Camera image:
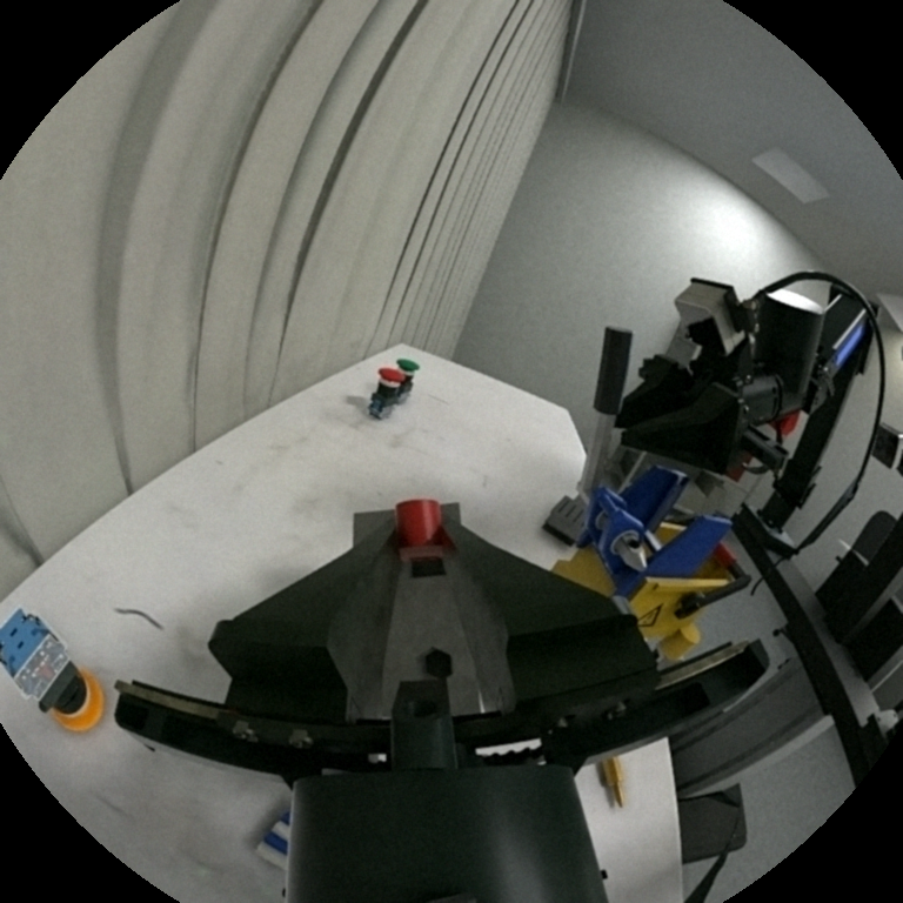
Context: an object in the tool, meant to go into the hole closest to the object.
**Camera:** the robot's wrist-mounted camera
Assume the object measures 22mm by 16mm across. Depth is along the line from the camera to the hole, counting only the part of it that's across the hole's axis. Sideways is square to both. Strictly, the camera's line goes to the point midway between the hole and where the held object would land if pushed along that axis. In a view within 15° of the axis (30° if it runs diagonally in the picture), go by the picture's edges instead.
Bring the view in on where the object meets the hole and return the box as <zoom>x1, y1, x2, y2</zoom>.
<zoom>310, 450, 490, 630</zoom>
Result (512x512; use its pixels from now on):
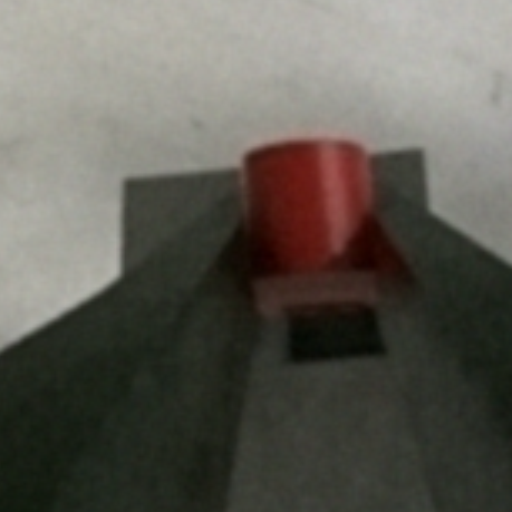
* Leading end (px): (320, 267)
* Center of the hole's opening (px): (329, 308)
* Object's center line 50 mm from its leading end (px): (308, 217)
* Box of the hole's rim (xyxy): [257, 250, 404, 365]
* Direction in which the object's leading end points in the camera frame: [-0.05, 0.37, 0.93]
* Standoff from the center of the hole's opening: 5.4 mm
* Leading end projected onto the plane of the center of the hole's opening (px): (325, 275)
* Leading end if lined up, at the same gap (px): (324, 300)
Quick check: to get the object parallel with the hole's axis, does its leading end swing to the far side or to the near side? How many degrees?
Near side, 12.0°
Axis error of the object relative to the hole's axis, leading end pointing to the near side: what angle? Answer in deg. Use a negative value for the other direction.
-12.0
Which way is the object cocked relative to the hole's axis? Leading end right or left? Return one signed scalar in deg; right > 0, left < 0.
-1.8
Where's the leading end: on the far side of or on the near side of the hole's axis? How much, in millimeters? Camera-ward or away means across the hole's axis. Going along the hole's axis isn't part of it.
Far side, 5.5 mm
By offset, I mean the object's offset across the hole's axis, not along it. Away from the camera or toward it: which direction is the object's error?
Away from the camera.
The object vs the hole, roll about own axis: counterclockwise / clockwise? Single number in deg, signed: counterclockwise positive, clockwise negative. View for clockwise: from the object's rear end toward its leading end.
0.4
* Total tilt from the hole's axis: 12.1°
